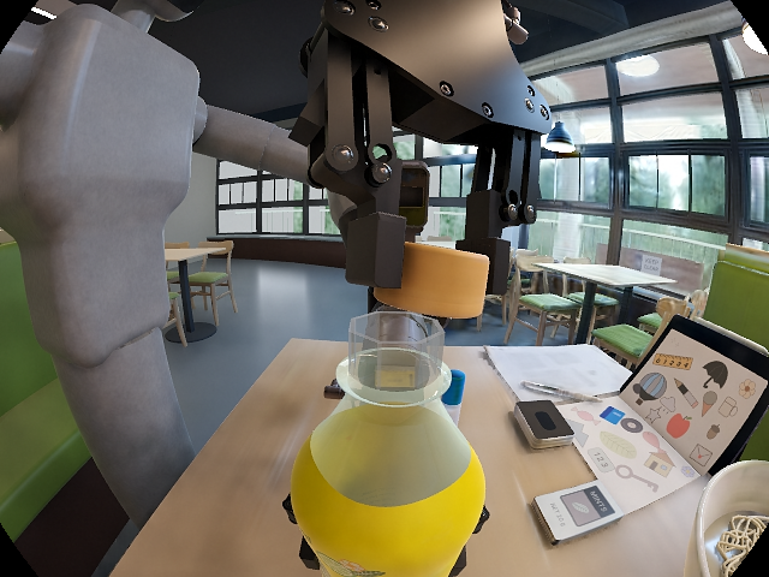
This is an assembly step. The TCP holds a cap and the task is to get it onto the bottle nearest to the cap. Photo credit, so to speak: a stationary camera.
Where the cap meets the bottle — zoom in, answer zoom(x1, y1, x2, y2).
zoom(300, 180, 540, 420)
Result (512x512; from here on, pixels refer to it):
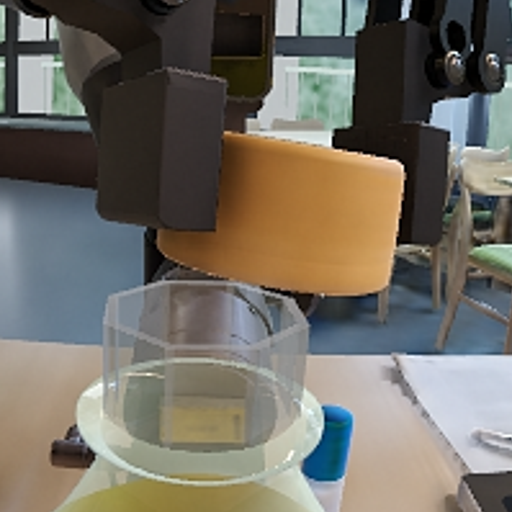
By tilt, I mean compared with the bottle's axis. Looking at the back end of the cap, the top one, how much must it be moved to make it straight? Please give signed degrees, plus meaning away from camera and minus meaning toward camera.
-5°
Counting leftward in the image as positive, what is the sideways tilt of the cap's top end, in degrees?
-6°
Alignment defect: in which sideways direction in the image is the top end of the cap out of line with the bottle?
Right
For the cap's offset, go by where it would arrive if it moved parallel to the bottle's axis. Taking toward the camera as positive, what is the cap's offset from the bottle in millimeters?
-9.3 mm
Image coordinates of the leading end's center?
[272, 263]
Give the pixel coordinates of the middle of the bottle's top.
[204, 310]
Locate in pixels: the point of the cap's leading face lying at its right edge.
[385, 281]
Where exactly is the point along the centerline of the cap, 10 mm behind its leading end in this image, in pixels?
[284, 189]
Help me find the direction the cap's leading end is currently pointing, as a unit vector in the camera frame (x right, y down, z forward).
[-0.15, 0.98, 0.15]
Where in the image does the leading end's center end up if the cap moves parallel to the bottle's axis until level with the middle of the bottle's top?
[270, 290]
